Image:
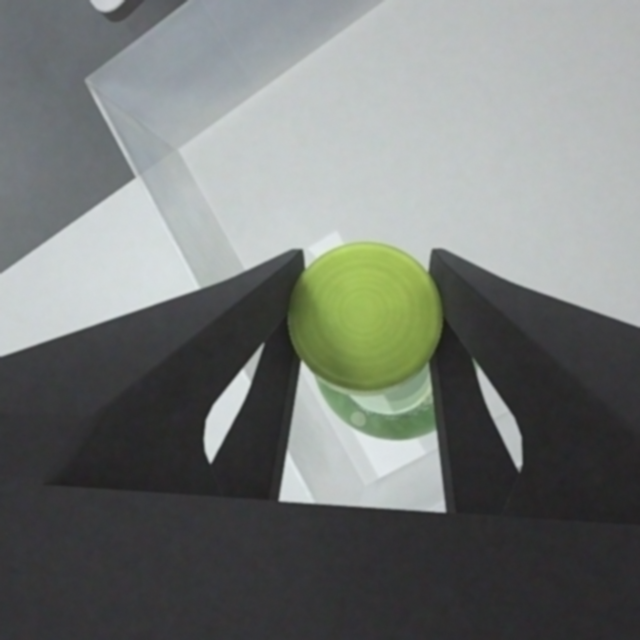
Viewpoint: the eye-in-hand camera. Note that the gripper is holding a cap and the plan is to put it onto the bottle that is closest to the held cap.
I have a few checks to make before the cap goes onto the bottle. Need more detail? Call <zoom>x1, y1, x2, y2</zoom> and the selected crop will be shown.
<zoom>250, 160, 560, 470</zoom>
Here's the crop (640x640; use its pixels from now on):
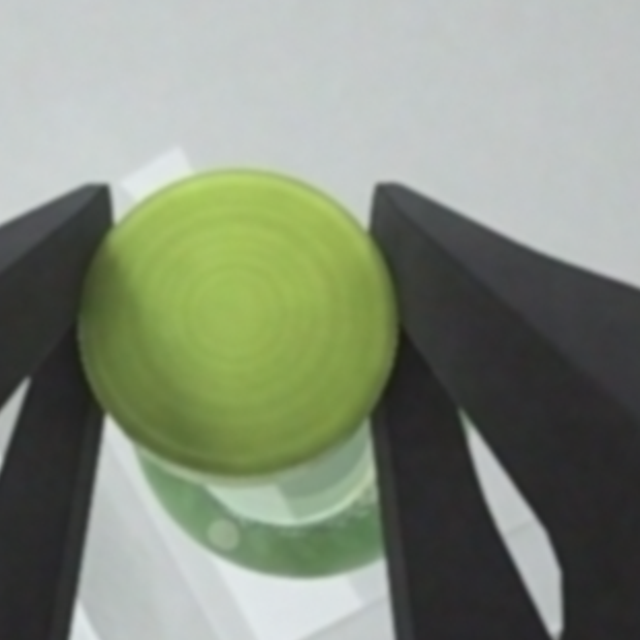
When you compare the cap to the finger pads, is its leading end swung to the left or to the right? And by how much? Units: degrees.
right, 1°
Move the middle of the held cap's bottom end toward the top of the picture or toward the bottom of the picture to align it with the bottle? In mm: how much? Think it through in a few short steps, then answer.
Leading end at [236, 341], bottle at [279, 423]
Gap along the axis ≈ 27.0 mm
Pushed straight on, it lands at [258, 346]
Its miss has a component of 76.7 px toward the top of the picture
Scale that way ≈ 7.53 px/mm
Offset = 76.7 / 7.53 = 10.2 mm
So: down, 10.2 mm
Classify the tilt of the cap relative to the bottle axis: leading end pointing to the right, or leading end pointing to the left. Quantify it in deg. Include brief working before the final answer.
Leading end at [236, 341]
10 mm back along its center line: [234, 317]
If it were straight, that would be at [225, 338]
The difference has a component of 9.3 px to the right
At about 10.73 px/mm, that's 9.3 / 10.73 = 0.9 mm
Its tail end leans asin(0.9 / 10) = 5° that way, so its leading end points to the left
So: left, 5°
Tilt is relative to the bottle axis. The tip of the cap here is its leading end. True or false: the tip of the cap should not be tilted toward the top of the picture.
False
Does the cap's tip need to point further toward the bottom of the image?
No
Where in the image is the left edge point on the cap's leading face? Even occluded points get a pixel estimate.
[93, 339]
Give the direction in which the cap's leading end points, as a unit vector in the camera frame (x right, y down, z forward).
[0.12, 0.23, 0.96]
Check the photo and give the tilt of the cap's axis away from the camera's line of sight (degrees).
13°
